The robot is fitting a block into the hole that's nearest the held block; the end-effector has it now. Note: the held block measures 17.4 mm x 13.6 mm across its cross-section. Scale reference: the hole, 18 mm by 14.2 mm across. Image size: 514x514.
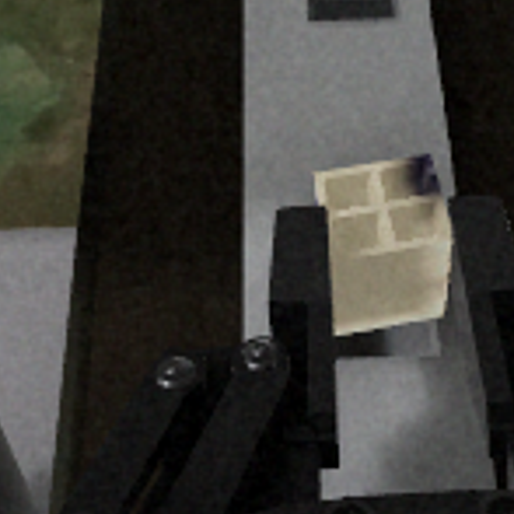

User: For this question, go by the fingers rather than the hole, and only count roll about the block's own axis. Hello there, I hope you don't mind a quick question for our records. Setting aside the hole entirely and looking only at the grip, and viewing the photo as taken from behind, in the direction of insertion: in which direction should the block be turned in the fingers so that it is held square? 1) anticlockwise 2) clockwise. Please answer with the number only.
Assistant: 2
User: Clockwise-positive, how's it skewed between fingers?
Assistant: -9°
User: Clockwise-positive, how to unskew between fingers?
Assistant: +9°
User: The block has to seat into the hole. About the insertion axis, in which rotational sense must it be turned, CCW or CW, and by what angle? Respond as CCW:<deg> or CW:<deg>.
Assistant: CW:8
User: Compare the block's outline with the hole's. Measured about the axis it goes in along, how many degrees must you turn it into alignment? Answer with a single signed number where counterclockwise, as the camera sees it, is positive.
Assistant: -8 degrees
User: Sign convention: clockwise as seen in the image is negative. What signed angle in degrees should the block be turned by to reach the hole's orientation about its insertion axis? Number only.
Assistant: -8
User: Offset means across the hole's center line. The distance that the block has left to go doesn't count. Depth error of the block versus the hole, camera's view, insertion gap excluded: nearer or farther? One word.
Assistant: farther
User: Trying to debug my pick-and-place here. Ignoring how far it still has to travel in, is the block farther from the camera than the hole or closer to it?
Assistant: Farther
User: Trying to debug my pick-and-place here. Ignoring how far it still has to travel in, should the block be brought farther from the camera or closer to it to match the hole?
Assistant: Closer
